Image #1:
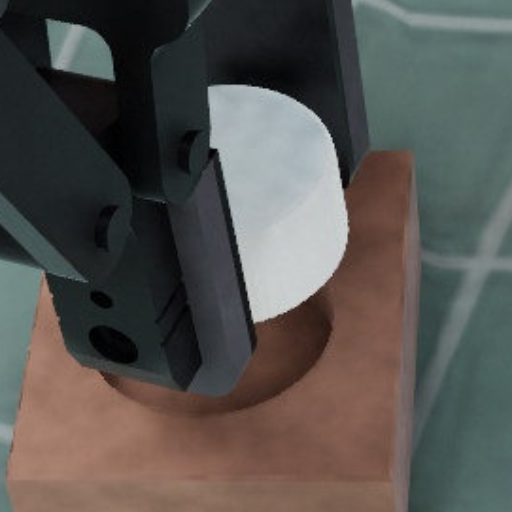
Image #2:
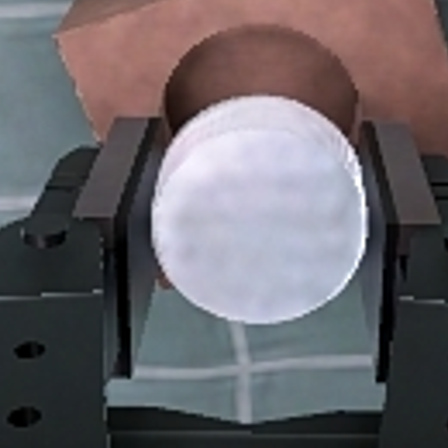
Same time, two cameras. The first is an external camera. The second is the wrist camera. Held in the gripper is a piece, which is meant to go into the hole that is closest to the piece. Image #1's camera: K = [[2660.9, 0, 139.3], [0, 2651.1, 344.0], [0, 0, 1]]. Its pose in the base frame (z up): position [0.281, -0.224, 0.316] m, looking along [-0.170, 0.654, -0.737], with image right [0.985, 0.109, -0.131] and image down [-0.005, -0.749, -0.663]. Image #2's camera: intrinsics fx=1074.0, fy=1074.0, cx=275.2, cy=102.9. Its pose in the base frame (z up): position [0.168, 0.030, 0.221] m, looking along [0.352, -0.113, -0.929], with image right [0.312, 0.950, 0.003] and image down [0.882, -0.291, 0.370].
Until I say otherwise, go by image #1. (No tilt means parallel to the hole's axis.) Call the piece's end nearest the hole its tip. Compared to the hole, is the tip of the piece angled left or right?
Right.
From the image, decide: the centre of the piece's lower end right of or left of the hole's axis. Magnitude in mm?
right, 4 mm
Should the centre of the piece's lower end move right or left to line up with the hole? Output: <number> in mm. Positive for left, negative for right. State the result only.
4
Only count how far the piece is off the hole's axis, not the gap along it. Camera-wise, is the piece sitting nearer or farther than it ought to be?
nearer
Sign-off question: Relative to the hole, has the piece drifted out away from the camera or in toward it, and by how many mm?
In toward the camera, 2 mm
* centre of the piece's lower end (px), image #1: (228, 241)
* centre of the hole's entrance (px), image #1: (209, 320)
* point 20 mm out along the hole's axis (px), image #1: (191, 214)
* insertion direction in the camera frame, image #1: [0.13, 0.66, 0.74]
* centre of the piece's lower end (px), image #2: (260, 190)
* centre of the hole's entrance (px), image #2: (260, 120)
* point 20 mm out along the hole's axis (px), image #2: (258, 173)
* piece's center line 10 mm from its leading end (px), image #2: (259, 220)
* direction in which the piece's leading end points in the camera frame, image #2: [0.00, -0.34, 0.94]
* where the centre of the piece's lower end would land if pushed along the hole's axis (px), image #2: (261, 146)
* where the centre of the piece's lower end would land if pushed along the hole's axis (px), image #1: (241, 327)
